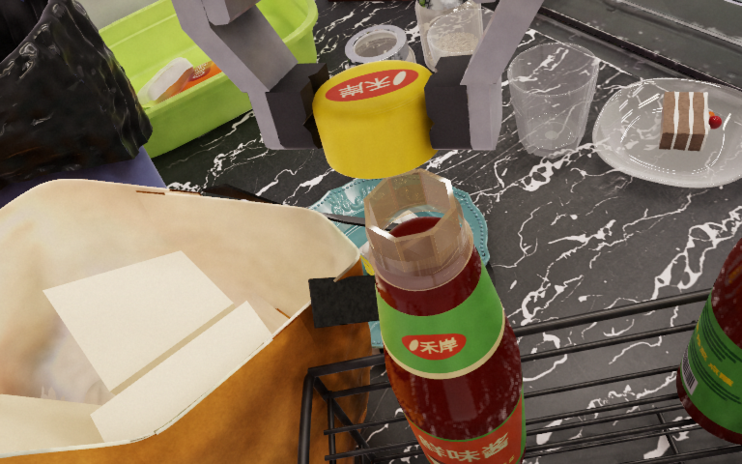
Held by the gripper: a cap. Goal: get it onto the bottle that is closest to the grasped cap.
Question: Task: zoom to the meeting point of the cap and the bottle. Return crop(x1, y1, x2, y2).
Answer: crop(250, 10, 500, 260)
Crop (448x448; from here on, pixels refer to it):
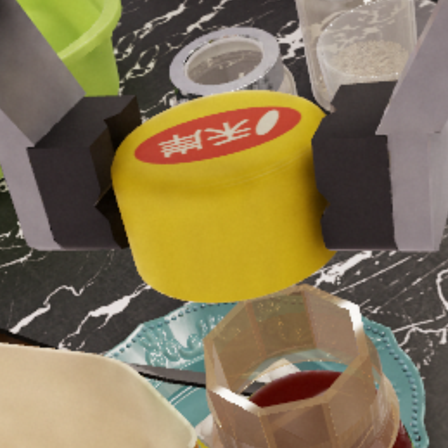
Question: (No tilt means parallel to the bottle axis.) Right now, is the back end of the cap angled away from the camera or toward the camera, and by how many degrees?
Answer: Away from the camera, 10 degrees
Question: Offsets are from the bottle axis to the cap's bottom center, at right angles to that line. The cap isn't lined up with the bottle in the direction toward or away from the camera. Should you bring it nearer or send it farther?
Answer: Nearer
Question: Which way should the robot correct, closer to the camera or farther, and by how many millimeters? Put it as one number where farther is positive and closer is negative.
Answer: -11.8 mm
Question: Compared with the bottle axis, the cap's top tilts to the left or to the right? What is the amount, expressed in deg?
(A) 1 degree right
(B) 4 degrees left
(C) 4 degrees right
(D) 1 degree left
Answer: C
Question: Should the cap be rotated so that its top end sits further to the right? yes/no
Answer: no
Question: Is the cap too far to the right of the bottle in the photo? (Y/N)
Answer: N
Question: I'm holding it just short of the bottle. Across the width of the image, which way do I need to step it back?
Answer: To the right.
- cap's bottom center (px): [239, 240]
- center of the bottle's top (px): [283, 346]
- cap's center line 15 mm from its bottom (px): [220, 147]
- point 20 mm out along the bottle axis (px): [256, 248]
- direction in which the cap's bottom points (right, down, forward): [0.19, 0.75, 0.64]
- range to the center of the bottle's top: 14.8 cm
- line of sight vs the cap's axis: 59 degrees
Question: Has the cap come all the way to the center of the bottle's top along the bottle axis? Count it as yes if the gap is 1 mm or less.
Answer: no
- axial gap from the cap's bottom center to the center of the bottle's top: 11.7 mm
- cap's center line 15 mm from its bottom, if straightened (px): [215, 159]
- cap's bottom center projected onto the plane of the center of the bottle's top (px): [255, 296]
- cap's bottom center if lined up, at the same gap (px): [268, 291]
